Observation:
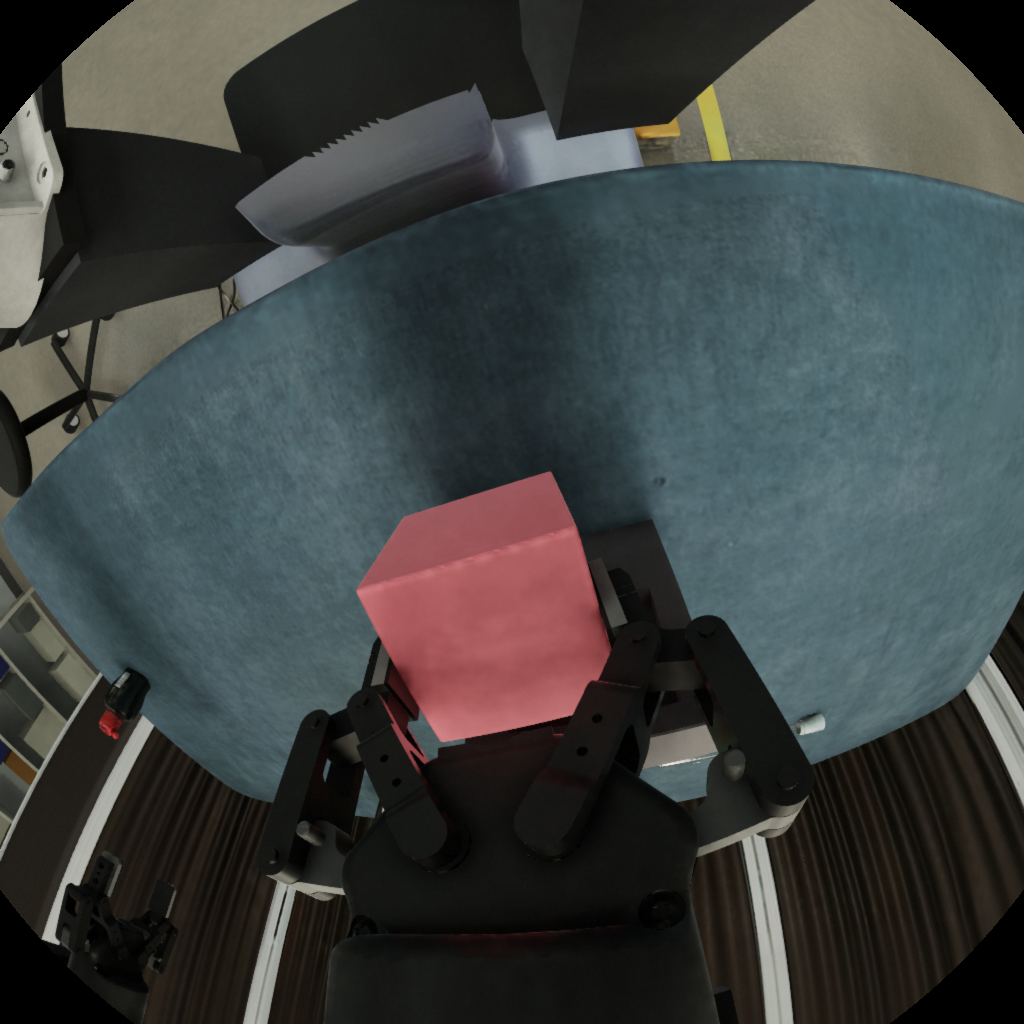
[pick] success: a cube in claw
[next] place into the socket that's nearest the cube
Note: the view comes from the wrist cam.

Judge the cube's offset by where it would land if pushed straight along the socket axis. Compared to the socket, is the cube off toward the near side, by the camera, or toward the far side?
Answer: Toward the near side, 3 mm.
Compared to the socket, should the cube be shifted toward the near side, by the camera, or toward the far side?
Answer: Toward the far side, 3 mm.
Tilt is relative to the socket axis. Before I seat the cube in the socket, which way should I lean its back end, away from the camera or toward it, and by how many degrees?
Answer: Toward the camera, by 12 degrees.
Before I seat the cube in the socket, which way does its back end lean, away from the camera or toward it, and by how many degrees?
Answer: Away from the camera, by 12 degrees.
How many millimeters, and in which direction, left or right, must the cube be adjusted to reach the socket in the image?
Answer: 27 mm, right
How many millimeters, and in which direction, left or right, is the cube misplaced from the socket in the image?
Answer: 27 mm, left
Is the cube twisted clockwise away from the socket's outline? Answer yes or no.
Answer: No
